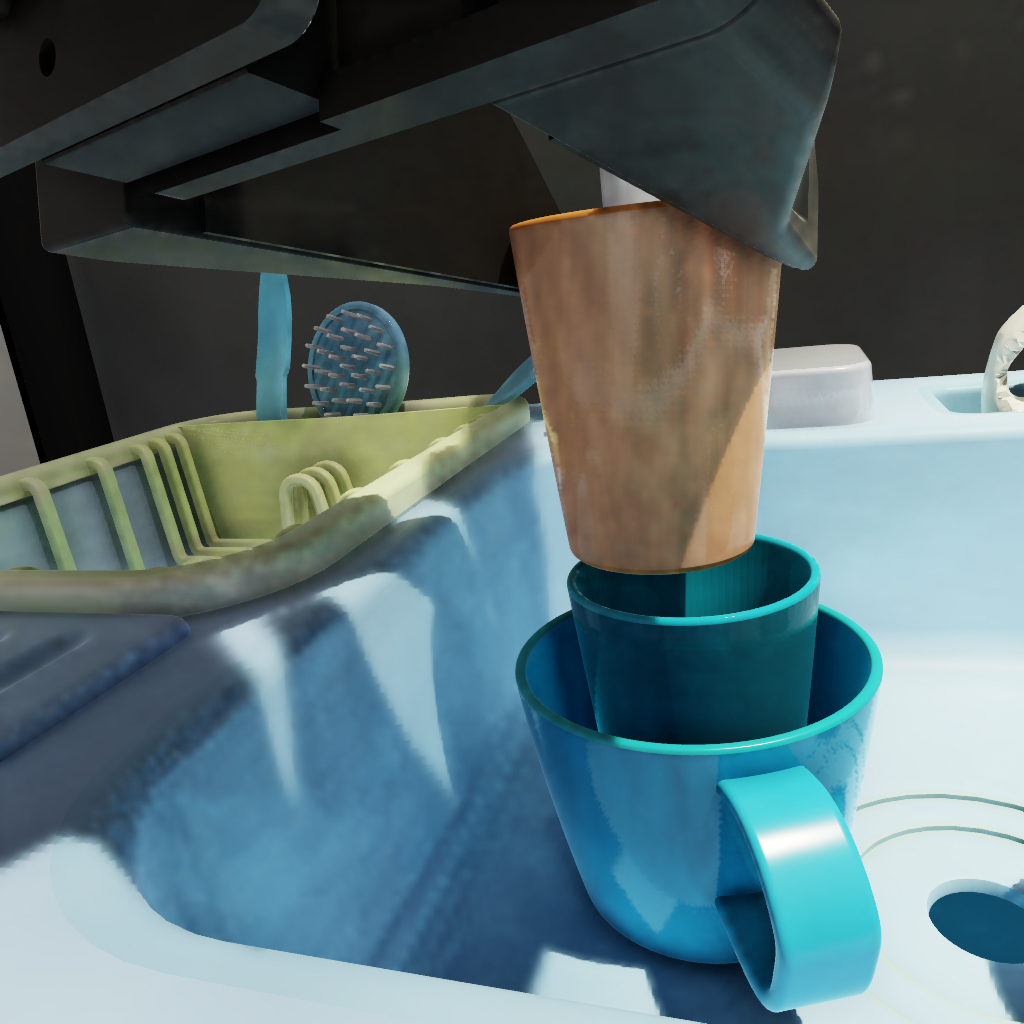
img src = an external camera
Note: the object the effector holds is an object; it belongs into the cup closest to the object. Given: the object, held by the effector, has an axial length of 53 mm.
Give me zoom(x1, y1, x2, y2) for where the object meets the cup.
zoom(410, 100, 970, 660)
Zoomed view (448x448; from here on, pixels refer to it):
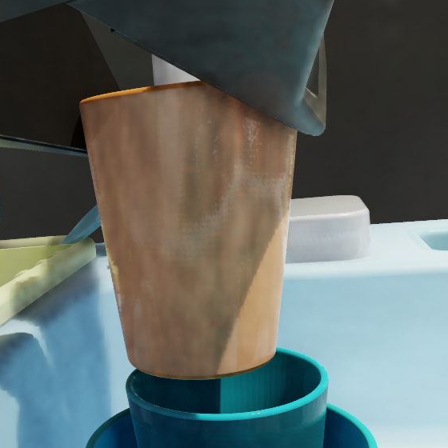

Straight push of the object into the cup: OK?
No. Shift the object 4.5 mm right. Then slide it straight in.
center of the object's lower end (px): (200, 356)
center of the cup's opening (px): (223, 375)
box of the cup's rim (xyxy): [132, 345, 320, 413]
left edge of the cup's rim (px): (132, 379)
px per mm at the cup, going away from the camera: 1.8
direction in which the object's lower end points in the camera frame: [0.10, 0.96, 0.26]
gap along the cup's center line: 3.9 mm
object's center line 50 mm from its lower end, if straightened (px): (182, 106)
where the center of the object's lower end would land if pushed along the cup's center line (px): (201, 373)
